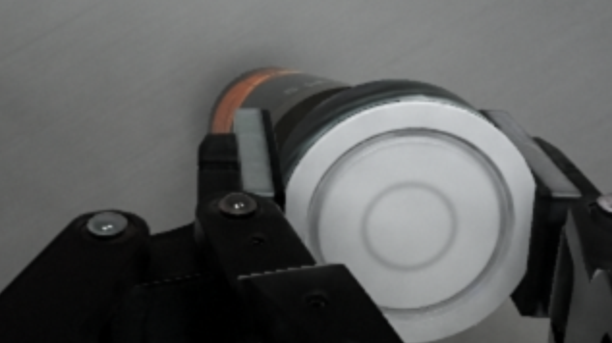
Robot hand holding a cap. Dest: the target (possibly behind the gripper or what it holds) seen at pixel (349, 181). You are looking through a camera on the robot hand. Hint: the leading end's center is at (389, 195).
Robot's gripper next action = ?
Swing the cap's tail end 5 degrees to the right and 11 degrees toward the top of the picture, pivoting on its leading end. Shift the cap 3.7 mm to the right and 4.7 mm toward the bottom of the picture. Then slide it straight on.
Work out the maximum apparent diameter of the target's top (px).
190 px
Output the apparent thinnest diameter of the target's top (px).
183 px
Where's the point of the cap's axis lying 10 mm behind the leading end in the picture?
(404, 219)
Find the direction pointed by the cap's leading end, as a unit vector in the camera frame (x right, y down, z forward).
[0.00, -0.22, 0.98]
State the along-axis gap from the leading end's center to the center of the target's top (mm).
37.1 mm
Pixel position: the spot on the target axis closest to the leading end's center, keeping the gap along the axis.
(410, 222)
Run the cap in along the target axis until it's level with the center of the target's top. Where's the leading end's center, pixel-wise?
(332, 159)
